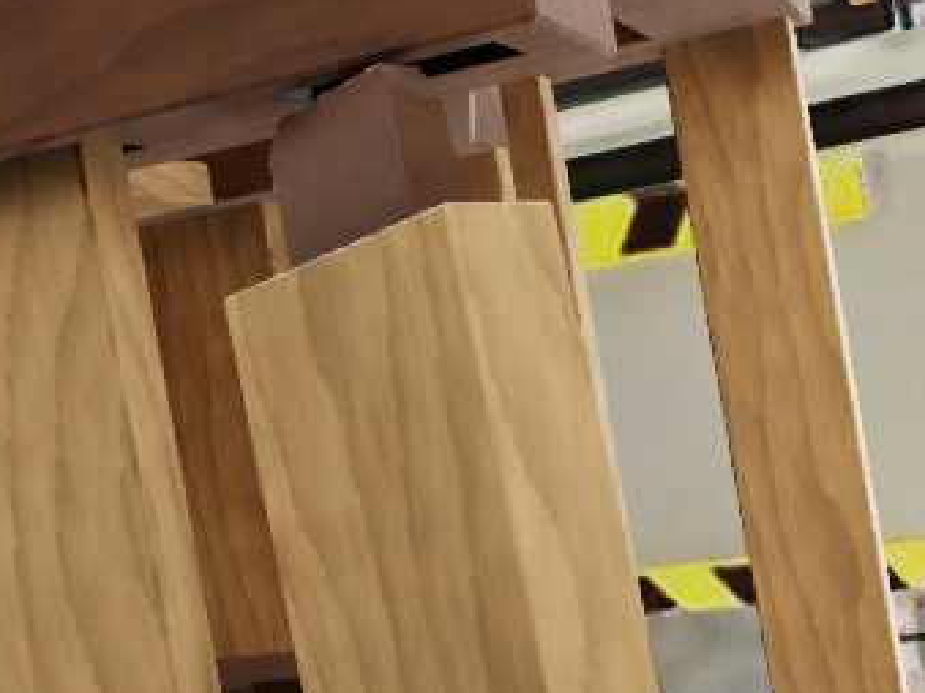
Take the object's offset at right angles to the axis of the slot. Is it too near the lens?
Yes
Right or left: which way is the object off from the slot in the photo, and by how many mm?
Left, 3.3 mm
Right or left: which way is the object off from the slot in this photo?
It's off to the left.
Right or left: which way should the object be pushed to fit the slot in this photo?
It should be pushed to the right.
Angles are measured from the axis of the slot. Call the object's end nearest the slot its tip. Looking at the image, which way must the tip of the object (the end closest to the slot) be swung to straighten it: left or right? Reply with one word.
right
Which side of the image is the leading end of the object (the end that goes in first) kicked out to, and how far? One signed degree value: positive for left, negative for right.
2°
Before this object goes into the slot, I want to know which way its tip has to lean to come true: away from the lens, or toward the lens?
Toward the lens
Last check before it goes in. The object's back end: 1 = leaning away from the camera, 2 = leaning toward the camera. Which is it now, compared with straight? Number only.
2
